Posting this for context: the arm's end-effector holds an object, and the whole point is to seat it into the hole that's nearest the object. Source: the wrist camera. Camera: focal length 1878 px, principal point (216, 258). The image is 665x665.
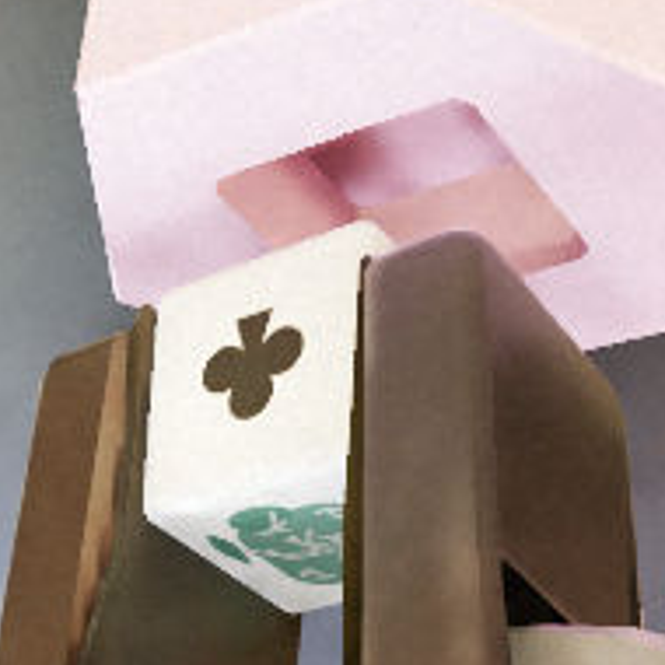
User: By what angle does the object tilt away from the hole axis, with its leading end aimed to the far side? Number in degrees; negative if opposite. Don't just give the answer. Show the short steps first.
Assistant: If it were straight, the object would be seen about 58° from end-on
It's seen about 57° from end-on
Its tail end leans 58 - 57 = 1° to the near side, so its leading end points to the far side
So: +1
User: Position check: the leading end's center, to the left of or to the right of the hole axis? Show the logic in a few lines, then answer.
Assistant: Leading end at (329, 312), hole at (403, 219)
Gap along the axis ≈ 6.2 mm
Pushed straight in, it lands at (334, 231)
Its miss has a component of 68.0 px left
Scale that way ≈ 15.75 px/mm
Offset = 68.0 / 15.75 = 4.3 mm
So: Left
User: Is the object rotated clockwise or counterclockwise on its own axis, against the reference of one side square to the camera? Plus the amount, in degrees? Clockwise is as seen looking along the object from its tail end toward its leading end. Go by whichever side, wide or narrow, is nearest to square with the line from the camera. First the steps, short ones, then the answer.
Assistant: Across its leading end, its midline runs from (224, 346) to (441, 276)
Square to the camera, that would run from (201, 309) to (458, 316)
So it's rolled about 33° counterclockwise
So: Counterclockwise, 33°
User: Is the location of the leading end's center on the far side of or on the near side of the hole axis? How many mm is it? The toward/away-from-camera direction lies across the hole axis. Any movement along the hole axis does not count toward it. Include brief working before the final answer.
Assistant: Leading end at (329, 312), hole at (403, 219)
Gap along the axis ≈ 6.2 mm
Pushed straight in, it lands at (334, 231)
Its miss has a component of 16.0 px to the far side
Scale that way ≈ 9.02 px/mm
Offset = 16.0 / 9.02 = 1.8 mm
So: Far side, 1.8 mm
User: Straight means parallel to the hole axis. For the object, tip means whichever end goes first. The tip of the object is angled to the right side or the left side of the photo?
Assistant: It is angled to the left side.
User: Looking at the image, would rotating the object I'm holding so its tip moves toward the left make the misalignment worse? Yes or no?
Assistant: Yes
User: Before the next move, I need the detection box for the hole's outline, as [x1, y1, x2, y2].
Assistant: [201, 94, 599, 323]
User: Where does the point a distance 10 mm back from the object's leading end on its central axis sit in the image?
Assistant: (325, 454)
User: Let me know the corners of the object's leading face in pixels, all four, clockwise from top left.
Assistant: (147, 285), (370, 207), (506, 340), (293, 402)
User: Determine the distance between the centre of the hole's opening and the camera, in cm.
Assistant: 11.9 cm
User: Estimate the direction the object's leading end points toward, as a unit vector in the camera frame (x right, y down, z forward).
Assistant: [0.06, -0.82, 0.56]
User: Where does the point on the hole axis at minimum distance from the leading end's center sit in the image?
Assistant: (399, 301)
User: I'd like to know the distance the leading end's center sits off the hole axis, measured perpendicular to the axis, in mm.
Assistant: 4.7 mm
